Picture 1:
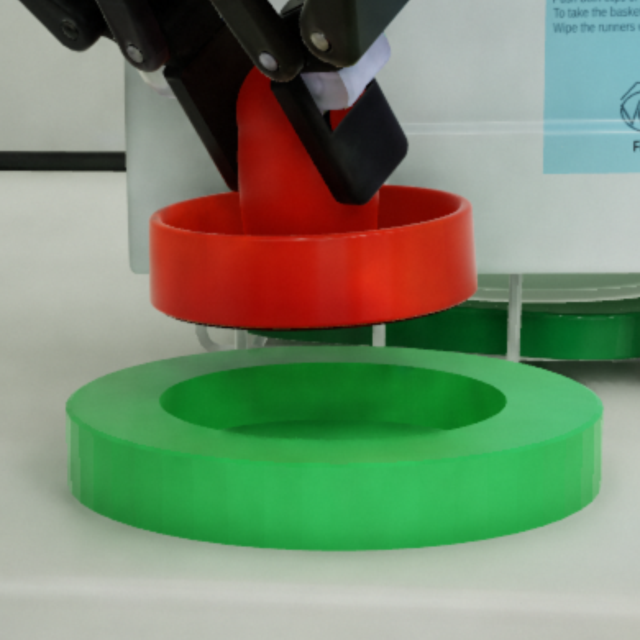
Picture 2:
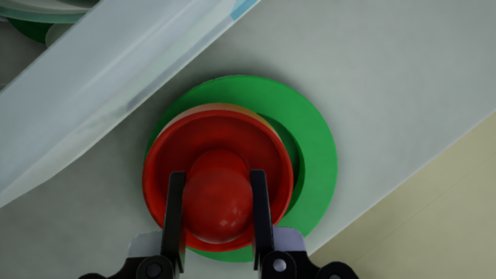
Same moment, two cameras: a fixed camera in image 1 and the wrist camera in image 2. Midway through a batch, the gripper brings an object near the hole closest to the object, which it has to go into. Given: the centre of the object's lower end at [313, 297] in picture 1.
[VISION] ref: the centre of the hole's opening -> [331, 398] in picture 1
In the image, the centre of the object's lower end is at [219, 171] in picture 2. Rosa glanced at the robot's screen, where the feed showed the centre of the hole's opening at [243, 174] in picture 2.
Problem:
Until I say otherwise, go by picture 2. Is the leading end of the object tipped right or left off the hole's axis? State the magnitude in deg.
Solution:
right, 1°
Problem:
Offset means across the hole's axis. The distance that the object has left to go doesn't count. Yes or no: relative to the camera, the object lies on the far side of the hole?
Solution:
No
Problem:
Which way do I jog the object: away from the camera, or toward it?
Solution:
away
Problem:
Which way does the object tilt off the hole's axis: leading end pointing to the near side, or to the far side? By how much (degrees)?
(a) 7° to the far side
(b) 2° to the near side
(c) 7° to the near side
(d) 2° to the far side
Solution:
b
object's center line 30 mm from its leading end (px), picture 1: [307, 167]
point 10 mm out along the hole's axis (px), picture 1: [332, 354]
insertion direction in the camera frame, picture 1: [0.02, 0.98, 0.22]
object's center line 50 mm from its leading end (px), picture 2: [217, 212]
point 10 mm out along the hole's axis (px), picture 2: [244, 179]
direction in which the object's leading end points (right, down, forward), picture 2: [-0.07, -0.24, 0.97]
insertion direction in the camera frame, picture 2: [-0.09, -0.20, 0.98]
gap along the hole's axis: 19.9 mm
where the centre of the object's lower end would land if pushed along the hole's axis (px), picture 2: [219, 161]
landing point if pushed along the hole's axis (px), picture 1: [313, 382]
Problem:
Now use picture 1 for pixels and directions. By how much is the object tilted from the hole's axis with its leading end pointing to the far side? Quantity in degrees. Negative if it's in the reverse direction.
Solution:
1
